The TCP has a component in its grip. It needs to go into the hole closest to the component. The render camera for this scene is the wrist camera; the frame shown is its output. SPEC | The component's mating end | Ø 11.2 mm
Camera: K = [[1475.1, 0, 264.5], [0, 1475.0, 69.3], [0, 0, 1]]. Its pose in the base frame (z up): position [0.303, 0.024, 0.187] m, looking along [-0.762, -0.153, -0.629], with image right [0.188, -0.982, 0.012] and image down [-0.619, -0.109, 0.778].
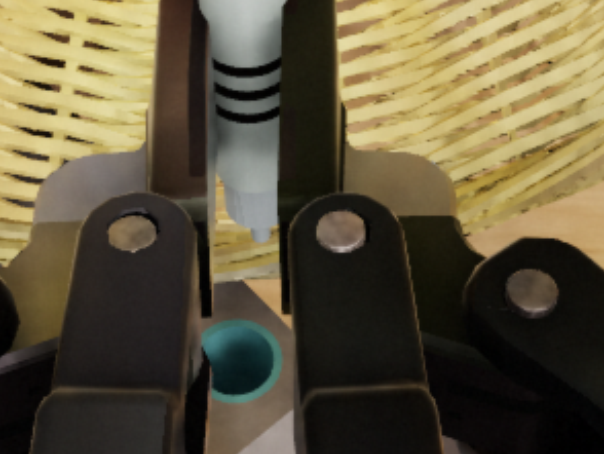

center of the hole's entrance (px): (235, 360)
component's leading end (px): (261, 239)
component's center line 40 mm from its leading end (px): (246, 33)
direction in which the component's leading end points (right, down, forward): [0.04, 0.71, 0.70]
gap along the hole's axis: 33.8 mm
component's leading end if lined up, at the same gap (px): (224, 246)
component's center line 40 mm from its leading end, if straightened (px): (249, 60)
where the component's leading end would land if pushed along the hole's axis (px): (268, 354)

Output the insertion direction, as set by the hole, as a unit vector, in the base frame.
[-0.98, -0.22, 0.00]

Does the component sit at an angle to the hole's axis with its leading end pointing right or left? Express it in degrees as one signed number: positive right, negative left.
0

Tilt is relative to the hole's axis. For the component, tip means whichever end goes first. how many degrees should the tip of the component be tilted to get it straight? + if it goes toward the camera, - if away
-6°

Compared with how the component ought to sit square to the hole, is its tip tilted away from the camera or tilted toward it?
Toward it

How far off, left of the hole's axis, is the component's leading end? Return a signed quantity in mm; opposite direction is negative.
-5.3

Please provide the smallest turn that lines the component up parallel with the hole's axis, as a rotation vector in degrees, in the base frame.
[1, -6, 0]

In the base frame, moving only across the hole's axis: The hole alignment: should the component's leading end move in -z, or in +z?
+z

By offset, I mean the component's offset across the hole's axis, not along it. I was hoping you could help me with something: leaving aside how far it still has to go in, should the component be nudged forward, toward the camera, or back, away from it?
forward

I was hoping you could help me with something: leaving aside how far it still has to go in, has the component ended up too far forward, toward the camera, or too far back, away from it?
back

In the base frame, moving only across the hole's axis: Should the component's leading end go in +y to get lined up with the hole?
yes
